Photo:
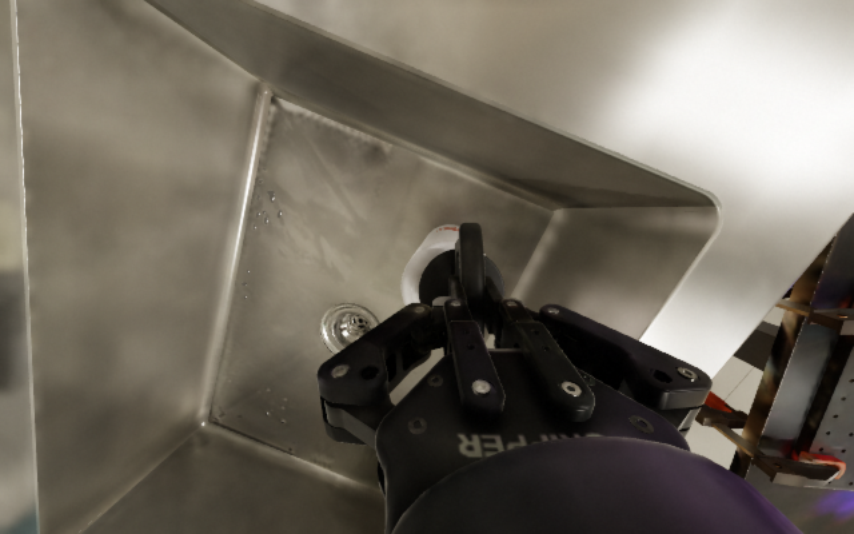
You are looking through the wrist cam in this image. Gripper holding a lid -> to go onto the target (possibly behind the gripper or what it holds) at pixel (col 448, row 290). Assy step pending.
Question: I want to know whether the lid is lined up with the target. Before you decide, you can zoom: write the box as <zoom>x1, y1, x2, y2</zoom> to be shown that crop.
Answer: <zoom>360, 220, 540, 400</zoom>
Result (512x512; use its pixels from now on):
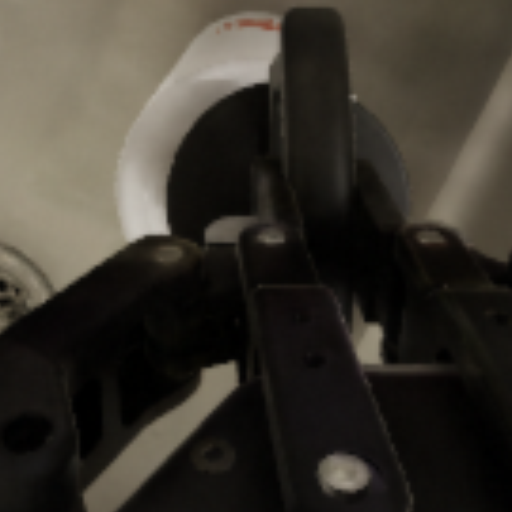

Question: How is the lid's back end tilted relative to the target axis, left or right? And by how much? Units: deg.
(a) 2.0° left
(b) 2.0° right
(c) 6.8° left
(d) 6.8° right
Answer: d

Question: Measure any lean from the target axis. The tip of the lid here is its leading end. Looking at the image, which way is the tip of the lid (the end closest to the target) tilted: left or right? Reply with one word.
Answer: left

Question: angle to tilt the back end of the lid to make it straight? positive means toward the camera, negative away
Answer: -16.7°

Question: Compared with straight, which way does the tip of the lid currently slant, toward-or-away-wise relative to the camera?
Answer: Away from the camera

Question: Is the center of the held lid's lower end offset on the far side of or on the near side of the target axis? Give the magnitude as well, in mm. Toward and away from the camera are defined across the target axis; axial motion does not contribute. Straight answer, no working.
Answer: 4.8 mm to the near side

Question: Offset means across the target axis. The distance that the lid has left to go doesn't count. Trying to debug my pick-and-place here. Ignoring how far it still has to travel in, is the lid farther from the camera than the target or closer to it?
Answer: Closer
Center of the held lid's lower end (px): (278, 197)
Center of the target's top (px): (251, 200)
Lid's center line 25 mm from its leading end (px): (291, 201)
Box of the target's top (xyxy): [119, 69, 384, 318]
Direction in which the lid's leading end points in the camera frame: [-0.02, 0.05, 1.00]
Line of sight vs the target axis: 19.4°
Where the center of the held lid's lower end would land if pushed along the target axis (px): (277, 185)
